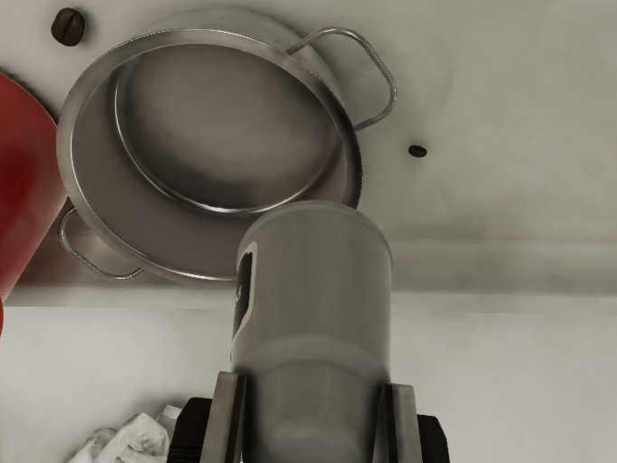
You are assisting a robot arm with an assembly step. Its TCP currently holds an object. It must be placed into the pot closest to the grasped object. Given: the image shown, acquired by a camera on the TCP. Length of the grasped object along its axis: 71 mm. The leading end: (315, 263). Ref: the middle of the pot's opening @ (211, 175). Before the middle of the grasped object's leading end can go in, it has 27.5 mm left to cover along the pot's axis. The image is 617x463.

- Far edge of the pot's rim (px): (200, 278)
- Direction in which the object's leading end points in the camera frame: [-0.01, -0.55, 0.83]
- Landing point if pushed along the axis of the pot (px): (317, 210)
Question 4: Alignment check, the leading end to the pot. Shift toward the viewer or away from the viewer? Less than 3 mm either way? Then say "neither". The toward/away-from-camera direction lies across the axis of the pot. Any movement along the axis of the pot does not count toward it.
Toward
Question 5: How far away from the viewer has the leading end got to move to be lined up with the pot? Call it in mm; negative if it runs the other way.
-7.1
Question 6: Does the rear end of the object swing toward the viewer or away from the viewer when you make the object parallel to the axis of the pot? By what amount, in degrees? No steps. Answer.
1° away
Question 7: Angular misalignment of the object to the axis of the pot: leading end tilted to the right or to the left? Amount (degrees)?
0°
